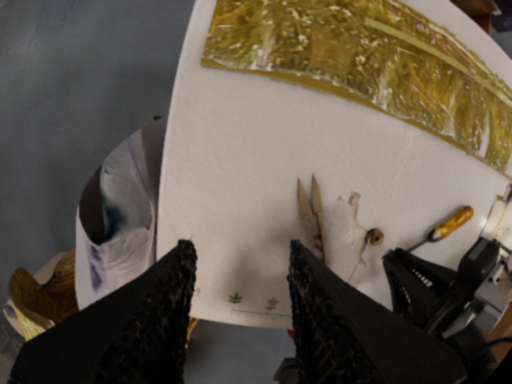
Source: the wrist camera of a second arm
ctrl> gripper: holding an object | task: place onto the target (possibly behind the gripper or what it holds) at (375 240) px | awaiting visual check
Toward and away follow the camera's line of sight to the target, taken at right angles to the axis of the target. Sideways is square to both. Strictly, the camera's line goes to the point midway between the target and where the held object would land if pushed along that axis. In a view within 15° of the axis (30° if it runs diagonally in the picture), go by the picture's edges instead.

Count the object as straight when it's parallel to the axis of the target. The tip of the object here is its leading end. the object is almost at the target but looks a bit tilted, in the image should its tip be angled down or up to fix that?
its tip should be angled up.
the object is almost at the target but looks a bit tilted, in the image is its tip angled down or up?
its tip is angled down.
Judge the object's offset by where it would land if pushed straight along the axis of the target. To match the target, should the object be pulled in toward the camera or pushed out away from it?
Pulled in
